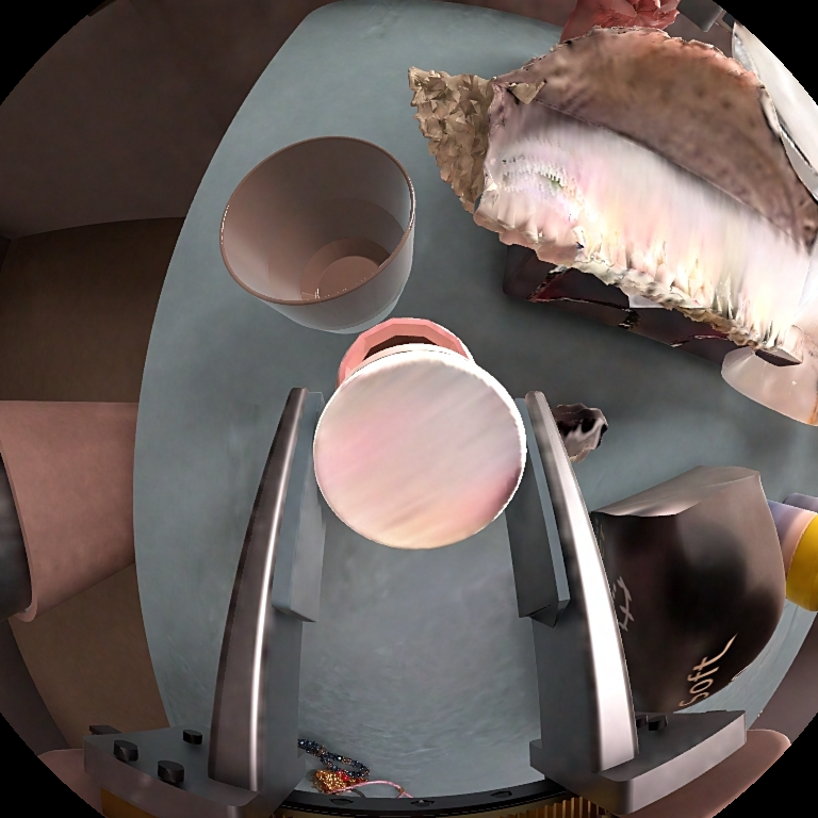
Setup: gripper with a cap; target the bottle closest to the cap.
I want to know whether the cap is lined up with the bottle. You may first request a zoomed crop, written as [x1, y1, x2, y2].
[210, 260, 610, 660]
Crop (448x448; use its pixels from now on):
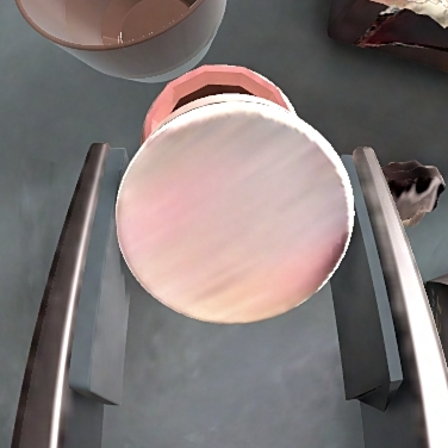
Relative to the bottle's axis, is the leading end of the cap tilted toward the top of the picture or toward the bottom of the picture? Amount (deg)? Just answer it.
Up, 16°
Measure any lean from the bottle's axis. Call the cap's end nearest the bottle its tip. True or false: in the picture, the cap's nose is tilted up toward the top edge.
True
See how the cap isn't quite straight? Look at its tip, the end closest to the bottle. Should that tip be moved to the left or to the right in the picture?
Right
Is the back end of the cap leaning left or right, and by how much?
Right, 3°
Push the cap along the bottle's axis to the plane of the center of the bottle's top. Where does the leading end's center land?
(230, 189)
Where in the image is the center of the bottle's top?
(220, 139)
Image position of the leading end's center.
(230, 191)
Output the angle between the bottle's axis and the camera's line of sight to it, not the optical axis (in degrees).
4°
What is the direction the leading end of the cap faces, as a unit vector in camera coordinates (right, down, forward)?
[-0.04, -0.27, 0.96]
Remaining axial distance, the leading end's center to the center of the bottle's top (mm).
Hard to tell from nearly end-on: probably 1 to 12 mm. A look from the side would help.
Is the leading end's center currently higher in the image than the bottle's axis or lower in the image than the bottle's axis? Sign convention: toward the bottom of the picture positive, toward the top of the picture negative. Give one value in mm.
11.2
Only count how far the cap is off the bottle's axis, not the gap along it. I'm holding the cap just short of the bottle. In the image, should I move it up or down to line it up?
up
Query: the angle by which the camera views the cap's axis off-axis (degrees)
20°
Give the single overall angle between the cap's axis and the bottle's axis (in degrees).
16°
